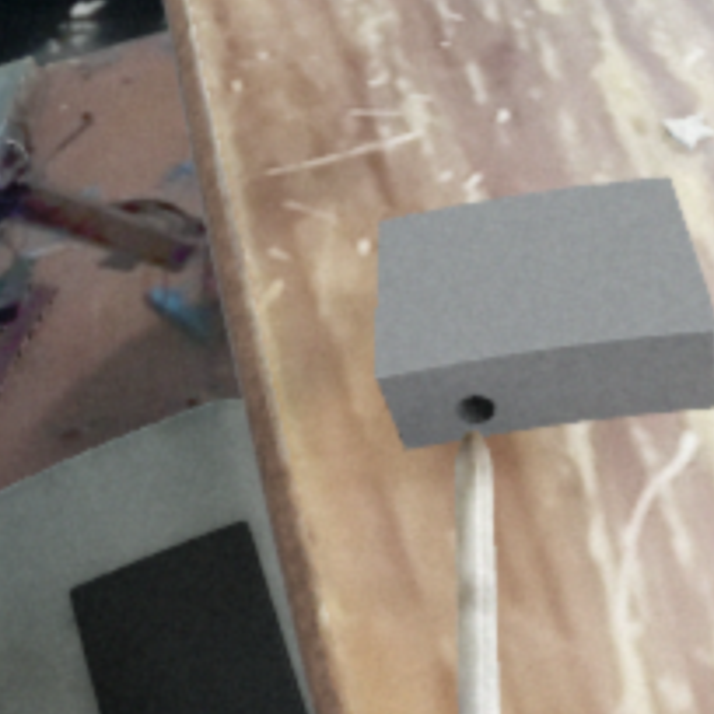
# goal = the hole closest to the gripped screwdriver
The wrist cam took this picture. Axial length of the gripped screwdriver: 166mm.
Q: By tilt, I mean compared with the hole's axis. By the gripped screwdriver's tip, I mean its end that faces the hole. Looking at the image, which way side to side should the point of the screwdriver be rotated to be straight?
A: Left
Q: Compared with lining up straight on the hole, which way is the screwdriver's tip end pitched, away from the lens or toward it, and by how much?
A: Toward the lens, 4°
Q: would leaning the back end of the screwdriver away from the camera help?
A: no
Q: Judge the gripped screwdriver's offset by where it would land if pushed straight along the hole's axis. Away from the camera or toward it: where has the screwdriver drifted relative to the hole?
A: Toward it
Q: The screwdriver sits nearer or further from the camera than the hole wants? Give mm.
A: Nearer, 1.7 mm.
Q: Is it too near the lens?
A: Yes
